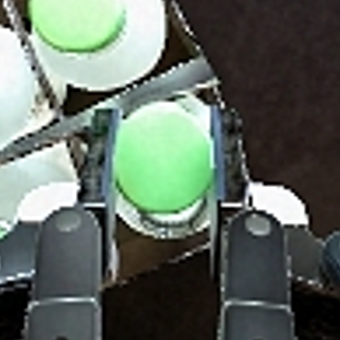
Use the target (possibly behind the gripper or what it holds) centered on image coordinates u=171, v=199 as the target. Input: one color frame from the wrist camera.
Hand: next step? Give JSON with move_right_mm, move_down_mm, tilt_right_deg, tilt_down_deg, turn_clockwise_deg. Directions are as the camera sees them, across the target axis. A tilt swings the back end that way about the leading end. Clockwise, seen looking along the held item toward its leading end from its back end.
{"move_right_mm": 2.2, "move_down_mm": 12.3, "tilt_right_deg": 0, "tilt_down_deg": 1, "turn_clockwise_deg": 0}
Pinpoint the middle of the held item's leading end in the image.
(163, 152)
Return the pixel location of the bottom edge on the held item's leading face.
(163, 204)
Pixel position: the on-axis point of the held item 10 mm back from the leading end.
(163, 156)
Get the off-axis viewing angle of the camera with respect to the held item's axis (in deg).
5
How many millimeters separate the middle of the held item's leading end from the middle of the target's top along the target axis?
Can't tell exactly from nearly end-on: probably 0 to 14 mm. A side view would help.
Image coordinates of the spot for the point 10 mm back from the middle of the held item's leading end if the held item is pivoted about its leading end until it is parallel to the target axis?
(163, 157)
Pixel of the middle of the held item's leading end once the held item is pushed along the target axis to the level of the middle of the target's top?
(163, 150)
